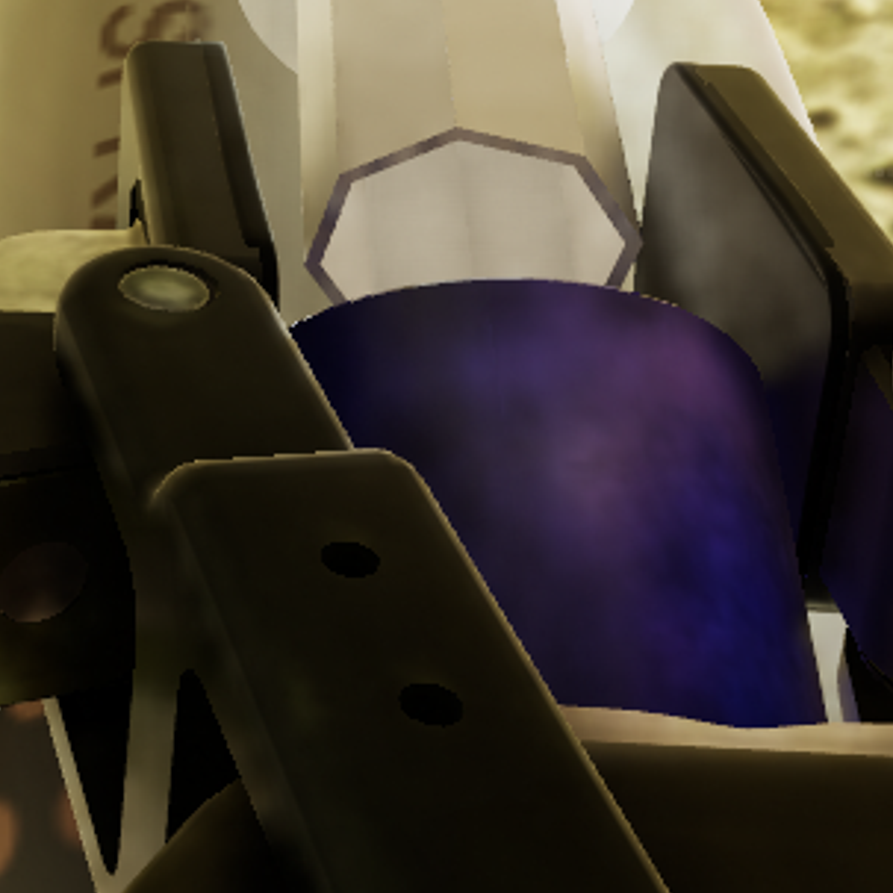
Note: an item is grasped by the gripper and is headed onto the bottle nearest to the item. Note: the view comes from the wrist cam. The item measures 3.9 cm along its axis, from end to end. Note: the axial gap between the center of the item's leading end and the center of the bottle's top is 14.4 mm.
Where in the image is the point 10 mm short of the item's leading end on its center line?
[502, 556]
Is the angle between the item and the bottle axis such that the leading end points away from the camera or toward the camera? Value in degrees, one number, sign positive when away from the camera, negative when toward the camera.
-15
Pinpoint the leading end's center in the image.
[485, 410]
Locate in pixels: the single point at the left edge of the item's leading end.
[221, 425]
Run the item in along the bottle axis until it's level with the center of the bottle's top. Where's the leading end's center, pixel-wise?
[468, 258]
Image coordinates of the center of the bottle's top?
[470, 254]
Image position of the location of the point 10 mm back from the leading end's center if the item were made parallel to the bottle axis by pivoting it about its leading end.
[499, 532]
